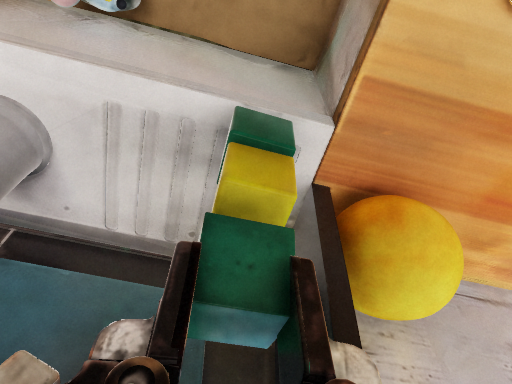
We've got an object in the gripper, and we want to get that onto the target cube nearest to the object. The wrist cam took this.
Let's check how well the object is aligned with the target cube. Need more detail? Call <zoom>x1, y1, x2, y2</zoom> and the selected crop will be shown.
<zoom>100, 90, 360, 350</zoom>
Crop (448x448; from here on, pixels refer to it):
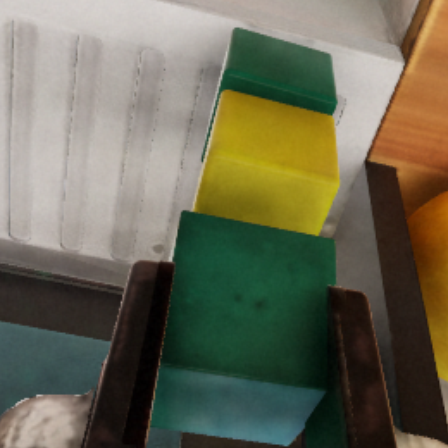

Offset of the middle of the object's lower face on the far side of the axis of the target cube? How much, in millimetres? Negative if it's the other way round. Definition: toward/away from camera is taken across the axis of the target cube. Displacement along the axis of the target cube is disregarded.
-2.3

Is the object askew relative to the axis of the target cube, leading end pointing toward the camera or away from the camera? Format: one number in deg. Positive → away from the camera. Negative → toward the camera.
-13

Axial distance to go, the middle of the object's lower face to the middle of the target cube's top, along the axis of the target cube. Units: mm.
16.1 mm

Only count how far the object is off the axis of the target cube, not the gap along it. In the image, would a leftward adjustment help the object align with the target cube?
No

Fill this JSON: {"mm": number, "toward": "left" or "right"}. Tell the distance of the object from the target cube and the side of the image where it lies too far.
{"mm": 2.3, "toward": "left"}

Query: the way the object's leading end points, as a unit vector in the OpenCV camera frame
[0.05, -0.76, 0.65]

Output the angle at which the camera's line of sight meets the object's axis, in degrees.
58

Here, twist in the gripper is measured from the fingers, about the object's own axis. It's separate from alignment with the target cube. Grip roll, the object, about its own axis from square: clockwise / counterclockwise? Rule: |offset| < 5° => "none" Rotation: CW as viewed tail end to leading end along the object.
none

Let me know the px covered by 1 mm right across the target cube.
4.5

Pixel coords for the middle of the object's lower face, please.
[243, 264]

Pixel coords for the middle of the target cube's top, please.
[258, 221]

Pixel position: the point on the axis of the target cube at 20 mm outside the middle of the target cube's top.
[253, 287]

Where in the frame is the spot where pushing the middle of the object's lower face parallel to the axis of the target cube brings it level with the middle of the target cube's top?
[248, 212]
